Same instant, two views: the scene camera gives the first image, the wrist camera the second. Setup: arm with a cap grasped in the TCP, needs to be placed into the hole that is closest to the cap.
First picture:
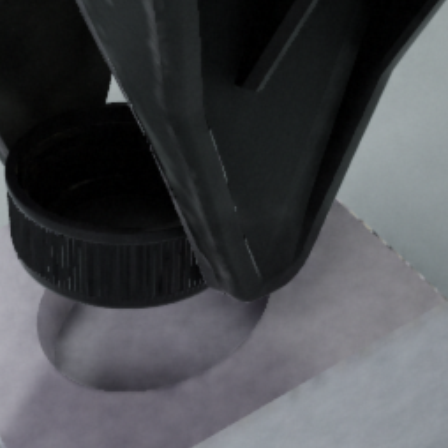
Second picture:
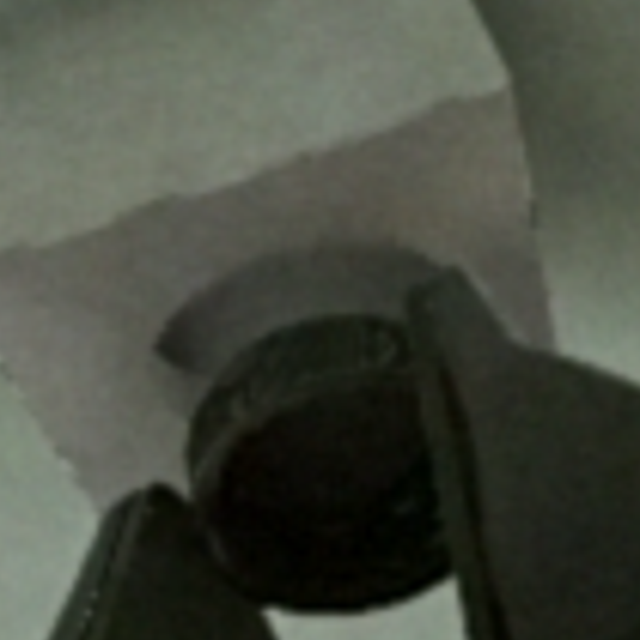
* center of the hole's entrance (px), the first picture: (150, 296)
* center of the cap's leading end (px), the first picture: (126, 244)
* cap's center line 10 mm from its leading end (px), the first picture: (126, 179)
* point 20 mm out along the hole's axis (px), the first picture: (105, 190)
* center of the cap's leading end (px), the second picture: (332, 425)
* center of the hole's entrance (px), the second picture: (305, 343)
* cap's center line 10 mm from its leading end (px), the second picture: (350, 488)
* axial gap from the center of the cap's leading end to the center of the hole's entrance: 10 mm
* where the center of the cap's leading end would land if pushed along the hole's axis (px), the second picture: (306, 344)
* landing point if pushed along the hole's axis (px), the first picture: (149, 297)
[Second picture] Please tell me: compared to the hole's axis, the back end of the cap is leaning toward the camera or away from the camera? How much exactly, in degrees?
toward, 18.6°
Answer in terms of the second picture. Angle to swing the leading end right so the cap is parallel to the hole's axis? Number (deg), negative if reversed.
-0.9
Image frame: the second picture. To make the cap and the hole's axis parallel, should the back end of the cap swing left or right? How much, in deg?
right, 0.9°
